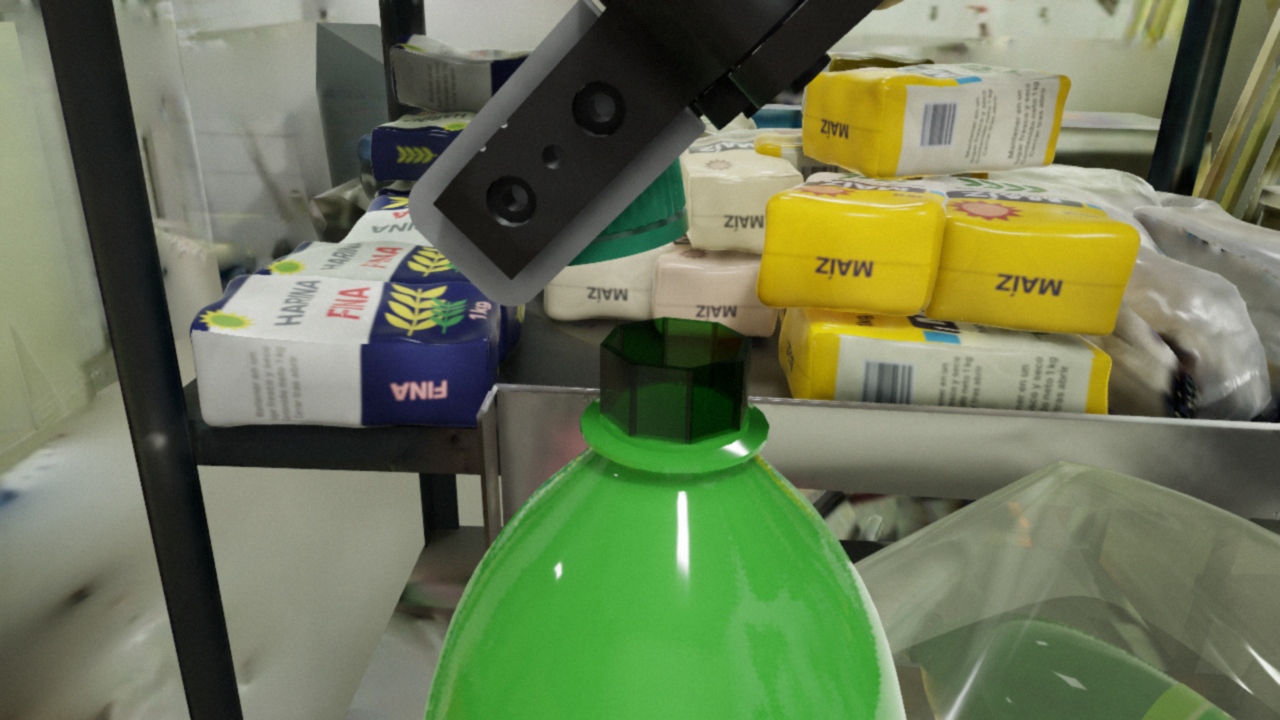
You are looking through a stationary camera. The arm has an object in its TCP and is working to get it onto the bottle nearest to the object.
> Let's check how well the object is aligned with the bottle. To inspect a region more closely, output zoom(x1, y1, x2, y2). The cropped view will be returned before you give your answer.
zoom(310, 130, 780, 600)
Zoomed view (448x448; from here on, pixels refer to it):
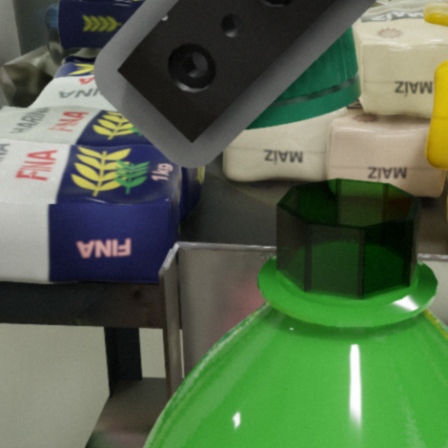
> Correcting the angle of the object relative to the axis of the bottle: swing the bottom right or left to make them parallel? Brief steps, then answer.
Bottom at (269, 105)
10 mm back along its center line: (259, 46)
If it were straight, that would be at (269, 45)
The difference has a component of 9.6 px left
At about 6.06 px/mm, that's 9.6 / 6.06 = 1.6 mm
Its rear end leans asin(1.6 / 10) = 9° that way, so its bottom points right
So: Left
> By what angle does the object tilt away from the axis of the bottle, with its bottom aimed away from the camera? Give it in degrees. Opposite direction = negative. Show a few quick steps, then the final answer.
Bottom at (269, 105)
10 mm back along its center line: (259, 46)
If it were straight, that would be at (269, 45)
The difference has a component of 0.2 px away from the camera
At about 1.11 px/mm, that's 0.2 / 1.11 = 0.2 mm
Its rear end leans asin(0.2 / 10) = 1° that way, so its bottom points toward the camera
So: -1
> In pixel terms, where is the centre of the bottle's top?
(350, 201)
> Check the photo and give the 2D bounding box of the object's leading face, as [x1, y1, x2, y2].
[177, 83, 361, 132]
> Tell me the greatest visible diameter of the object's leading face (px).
186
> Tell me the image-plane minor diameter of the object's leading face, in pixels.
40
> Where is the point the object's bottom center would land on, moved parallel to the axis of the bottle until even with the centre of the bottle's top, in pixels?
(269, 200)
